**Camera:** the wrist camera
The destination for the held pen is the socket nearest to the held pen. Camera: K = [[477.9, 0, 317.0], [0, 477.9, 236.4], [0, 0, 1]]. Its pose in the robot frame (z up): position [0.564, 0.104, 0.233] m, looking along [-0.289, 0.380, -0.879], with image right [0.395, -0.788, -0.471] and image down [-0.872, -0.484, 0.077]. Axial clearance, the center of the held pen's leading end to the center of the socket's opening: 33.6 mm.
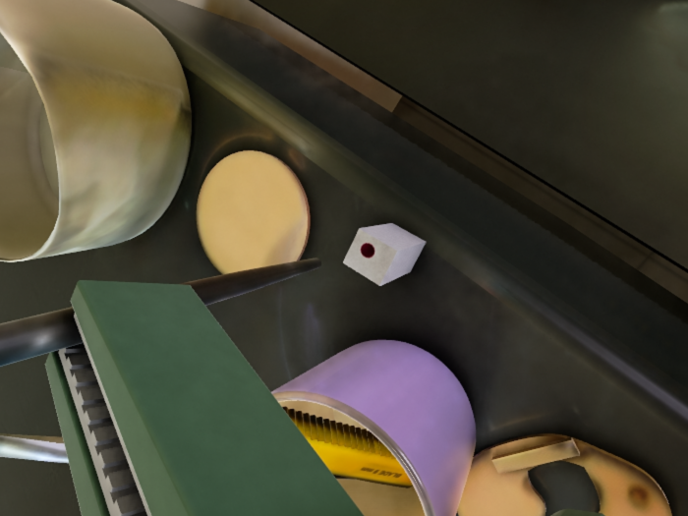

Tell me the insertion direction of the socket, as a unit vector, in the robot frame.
[0.00, 0.00, -1.00]

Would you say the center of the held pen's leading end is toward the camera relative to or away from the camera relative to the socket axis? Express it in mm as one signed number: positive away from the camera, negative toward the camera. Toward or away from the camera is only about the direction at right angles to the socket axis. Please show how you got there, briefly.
Leading end at (317, 262), socket at (367, 250)
Gap along the axis ≈ 33.6 mm
Pushed straight in, it lands at (354, 253)
Its miss has a component of 13.6 px away from the camera
Scale that way ≈ 2.13 px/mm
Offset = 13.6 / 2.13 = 6.4 mm
=> +6.4

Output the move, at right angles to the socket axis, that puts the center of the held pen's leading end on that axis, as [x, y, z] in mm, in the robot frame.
[4.1, -4.9, 0.0]

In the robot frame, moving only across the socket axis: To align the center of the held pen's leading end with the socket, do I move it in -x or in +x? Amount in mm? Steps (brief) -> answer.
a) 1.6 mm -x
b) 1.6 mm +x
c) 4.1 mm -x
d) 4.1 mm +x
Move down in the image ≈ 0.4 mm, along [-0.72, -0.69, 0.00]
Move away from the camera ≈ -6.4 mm, along [-0.69, 0.72, 0.00]
x: 0.4 × -0.72 + -6.4 × -0.69 = 4.1 mm
=> d

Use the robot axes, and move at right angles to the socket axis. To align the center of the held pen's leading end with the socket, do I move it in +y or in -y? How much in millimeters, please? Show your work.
Move down in the image ≈ 0.4 mm, along [-0.72, -0.69, 0.00]
Move away from the camera ≈ -6.4 mm, along [-0.69, 0.72, 0.00]
y: 0.4 × -0.69 + -6.4 × 0.72 = -4.9 mm
=> -y, 4.9 mm
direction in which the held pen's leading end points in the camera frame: [0.47, -0.07, 0.88]
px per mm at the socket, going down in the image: 2.3
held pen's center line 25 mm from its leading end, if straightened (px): (282, 272)
